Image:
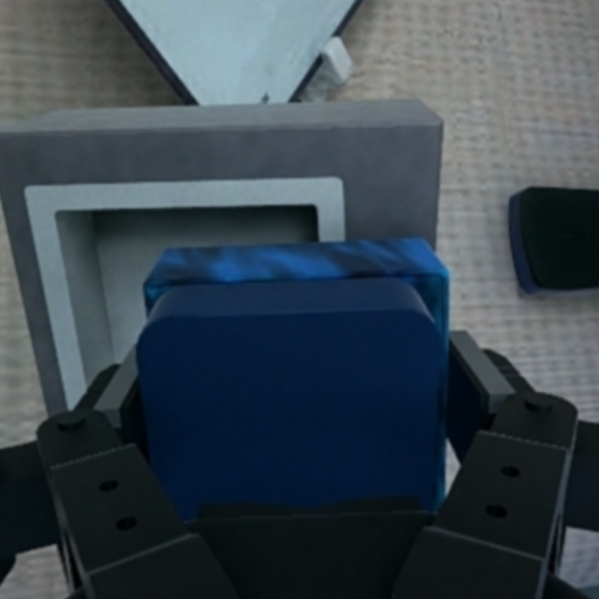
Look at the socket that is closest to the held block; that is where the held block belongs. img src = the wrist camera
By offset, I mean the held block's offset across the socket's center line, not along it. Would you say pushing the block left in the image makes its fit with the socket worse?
No
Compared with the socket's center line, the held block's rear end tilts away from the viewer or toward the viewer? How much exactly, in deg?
3 deg toward
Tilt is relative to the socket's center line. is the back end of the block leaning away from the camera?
no
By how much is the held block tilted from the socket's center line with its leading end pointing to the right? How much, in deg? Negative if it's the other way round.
-3
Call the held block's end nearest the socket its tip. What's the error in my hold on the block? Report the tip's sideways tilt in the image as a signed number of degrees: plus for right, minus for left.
-3°
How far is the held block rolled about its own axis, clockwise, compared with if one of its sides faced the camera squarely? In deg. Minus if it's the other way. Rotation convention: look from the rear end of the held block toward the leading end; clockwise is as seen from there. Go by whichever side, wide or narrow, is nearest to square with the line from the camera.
2
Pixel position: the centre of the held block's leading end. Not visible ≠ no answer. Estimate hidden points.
(301, 359)
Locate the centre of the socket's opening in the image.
(200, 326)
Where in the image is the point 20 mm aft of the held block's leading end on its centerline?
(304, 399)
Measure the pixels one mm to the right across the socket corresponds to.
3.7
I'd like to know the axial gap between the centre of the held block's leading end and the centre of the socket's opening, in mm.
5.2
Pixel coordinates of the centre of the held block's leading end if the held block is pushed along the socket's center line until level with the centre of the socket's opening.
(302, 350)
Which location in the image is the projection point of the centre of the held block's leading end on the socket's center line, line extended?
(196, 335)
